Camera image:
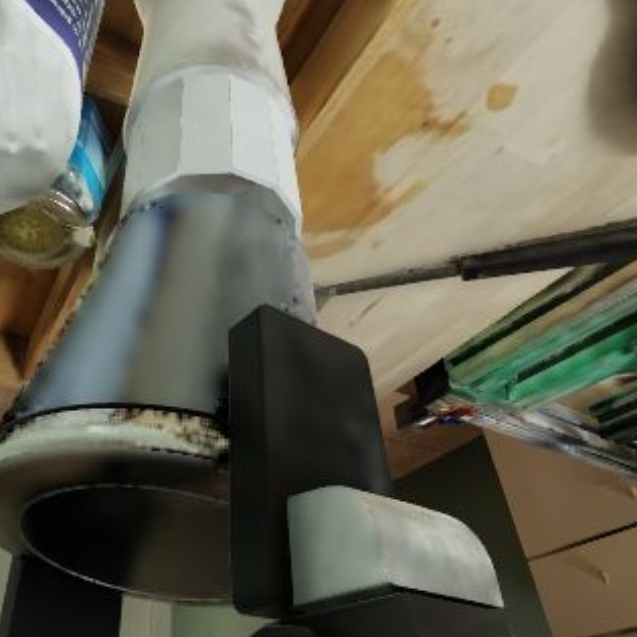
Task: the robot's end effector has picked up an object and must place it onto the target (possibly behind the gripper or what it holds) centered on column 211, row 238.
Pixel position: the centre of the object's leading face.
[206, 274]
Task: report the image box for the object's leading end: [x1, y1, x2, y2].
[105, 191, 311, 339]
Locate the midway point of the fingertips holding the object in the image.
[172, 394]
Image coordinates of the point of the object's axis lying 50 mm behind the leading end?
[173, 480]
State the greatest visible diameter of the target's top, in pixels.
179 px
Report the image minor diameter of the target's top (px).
125 px
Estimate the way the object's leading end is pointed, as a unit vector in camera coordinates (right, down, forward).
[0.11, -0.71, 0.69]
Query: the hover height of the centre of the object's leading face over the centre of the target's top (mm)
5.3 mm
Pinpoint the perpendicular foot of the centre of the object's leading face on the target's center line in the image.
[211, 255]
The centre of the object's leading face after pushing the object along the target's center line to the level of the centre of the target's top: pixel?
[206, 257]
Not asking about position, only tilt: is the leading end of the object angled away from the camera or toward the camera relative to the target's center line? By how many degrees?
Away, 4 deg
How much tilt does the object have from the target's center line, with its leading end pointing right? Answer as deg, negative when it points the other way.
+7
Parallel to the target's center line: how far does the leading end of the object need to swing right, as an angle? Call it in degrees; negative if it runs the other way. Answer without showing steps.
-7
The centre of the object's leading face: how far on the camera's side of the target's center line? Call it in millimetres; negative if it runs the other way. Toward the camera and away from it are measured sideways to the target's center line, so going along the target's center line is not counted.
-6.4
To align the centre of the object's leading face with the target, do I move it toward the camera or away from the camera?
Toward
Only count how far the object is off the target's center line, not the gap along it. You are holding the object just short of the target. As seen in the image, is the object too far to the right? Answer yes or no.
No
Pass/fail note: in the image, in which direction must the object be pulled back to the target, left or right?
Right
